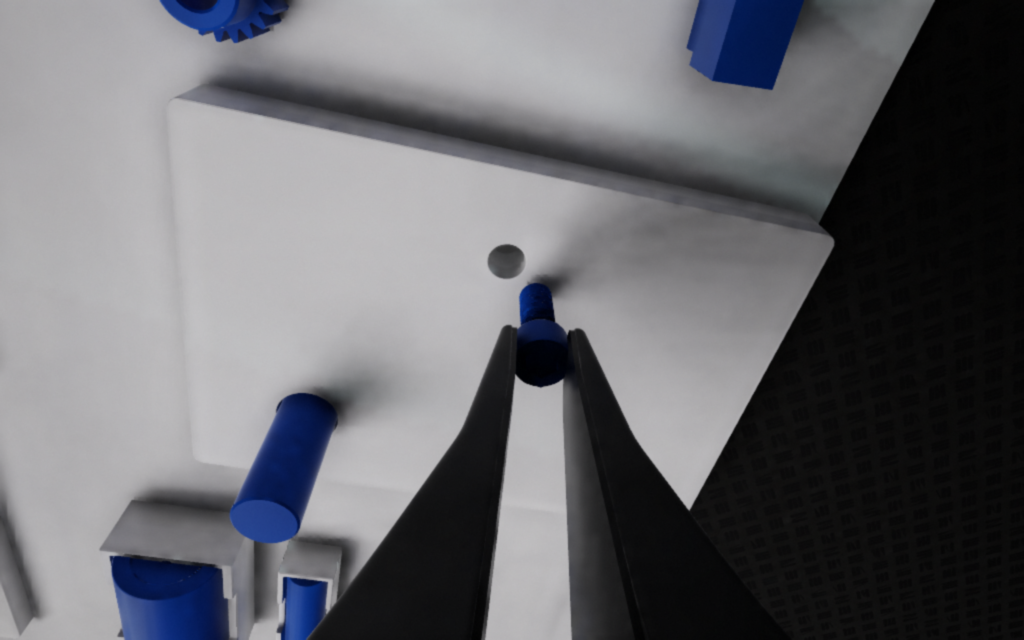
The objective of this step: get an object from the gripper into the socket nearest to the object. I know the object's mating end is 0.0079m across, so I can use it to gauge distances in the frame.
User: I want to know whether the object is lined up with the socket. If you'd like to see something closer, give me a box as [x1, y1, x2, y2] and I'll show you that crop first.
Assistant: [470, 200, 640, 370]
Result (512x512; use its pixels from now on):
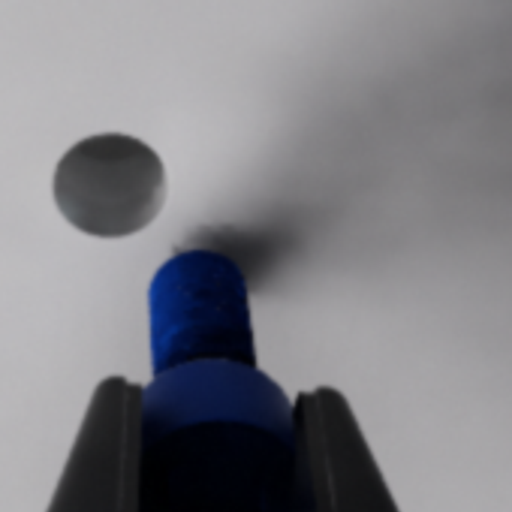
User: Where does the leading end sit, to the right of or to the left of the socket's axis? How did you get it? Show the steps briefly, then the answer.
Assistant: Leading end at (197, 289), socket at (111, 186)
Gap along the axis ≈ 1.6 mm
Pushed straight in, it lands at (196, 279)
Its miss has a component of 79.5 px right
Scale that way ≈ 12.41 px/mm
Offset = 79.5 / 12.41 = 6.4 mm
So: right
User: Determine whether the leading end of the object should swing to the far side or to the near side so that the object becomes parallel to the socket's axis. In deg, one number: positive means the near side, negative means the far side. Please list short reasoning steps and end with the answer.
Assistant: Leading end at (197, 289)
20 mm back along its center line: (210, 429)
If it were straight, that would be at (210, 427)
The difference has a component of 1.4 px to the far side
At about 11.5 px/mm, that's 1.4 / 11.5 = 0.1 mm
Its back end leans asin(0.1 / 20) = 0° that way
So: 0
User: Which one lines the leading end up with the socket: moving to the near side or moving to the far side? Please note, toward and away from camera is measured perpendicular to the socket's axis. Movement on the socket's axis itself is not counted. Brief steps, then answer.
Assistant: Leading end at (197, 289), socket at (111, 186)
Gap along the axis ≈ 1.6 mm
Pushed straight in, it lands at (196, 279)
Its miss has a component of 97.3 px to the far side
Scale that way ≈ 10.97 px/mm
Offset = 97.3 / 10.97 = 8.9 mm
So: near side
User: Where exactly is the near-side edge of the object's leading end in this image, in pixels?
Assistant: (195, 246)
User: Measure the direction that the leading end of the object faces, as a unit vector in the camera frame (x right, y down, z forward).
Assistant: [-0.02, -0.54, 0.84]
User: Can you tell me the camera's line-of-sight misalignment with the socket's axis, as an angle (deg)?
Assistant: 27 degrees
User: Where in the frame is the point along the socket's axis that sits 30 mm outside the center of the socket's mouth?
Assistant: (114, 393)
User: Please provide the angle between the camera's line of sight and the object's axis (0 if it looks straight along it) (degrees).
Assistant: 30 degrees
